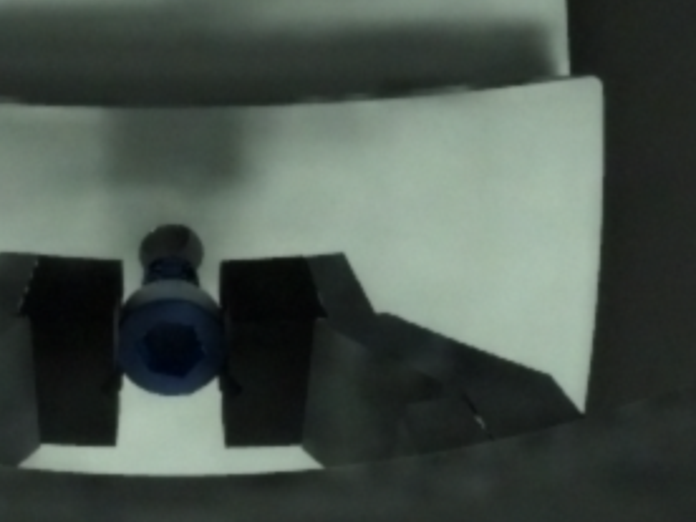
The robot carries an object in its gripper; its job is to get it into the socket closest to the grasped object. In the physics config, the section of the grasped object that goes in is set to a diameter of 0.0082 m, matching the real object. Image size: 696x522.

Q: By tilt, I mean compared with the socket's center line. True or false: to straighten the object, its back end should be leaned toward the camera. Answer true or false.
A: false
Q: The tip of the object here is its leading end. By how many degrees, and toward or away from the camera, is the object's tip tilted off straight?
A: 3 degrees, away from the camera.
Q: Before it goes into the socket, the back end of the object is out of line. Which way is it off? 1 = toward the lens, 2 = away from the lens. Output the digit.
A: 1
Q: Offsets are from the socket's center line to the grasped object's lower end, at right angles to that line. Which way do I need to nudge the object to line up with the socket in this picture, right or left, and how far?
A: Right, 1.5 mm
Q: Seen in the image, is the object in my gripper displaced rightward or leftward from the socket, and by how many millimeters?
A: Leftward, 1.5 mm
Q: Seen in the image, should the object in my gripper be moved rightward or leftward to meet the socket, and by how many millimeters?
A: Rightward, 1.5 mm
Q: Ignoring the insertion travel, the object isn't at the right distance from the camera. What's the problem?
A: It's too far from the camera.
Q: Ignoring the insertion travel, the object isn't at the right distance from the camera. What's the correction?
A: Bring it closer to the camera.
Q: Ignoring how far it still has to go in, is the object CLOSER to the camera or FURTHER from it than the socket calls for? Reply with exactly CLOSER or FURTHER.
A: FURTHER
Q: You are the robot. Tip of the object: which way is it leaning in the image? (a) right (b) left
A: a
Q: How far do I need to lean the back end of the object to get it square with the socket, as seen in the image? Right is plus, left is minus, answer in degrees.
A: 6°
